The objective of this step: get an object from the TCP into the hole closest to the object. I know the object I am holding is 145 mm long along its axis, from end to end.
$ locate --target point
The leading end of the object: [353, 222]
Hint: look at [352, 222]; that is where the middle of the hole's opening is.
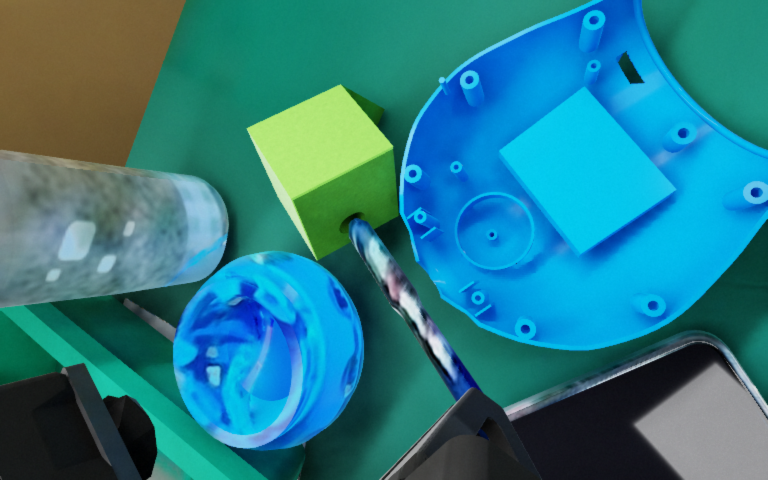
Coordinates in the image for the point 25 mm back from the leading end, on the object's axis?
[377, 257]
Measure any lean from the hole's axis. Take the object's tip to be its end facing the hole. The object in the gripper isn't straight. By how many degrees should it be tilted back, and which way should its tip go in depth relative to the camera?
6°, tip toward the camera
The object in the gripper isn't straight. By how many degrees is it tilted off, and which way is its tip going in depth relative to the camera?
6°, tip away from the camera
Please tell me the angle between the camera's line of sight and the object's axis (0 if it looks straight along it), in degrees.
52°
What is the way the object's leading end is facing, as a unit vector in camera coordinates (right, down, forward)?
[-0.47, -0.68, 0.56]
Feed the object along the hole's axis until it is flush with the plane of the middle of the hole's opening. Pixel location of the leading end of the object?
[351, 218]
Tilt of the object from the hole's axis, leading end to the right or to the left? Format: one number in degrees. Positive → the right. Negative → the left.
1
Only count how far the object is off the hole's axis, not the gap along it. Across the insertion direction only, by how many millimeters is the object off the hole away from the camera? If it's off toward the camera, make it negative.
-4 mm
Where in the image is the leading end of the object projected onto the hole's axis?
[354, 226]
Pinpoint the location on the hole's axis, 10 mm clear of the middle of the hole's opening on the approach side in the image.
[361, 236]
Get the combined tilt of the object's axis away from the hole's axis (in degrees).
6°
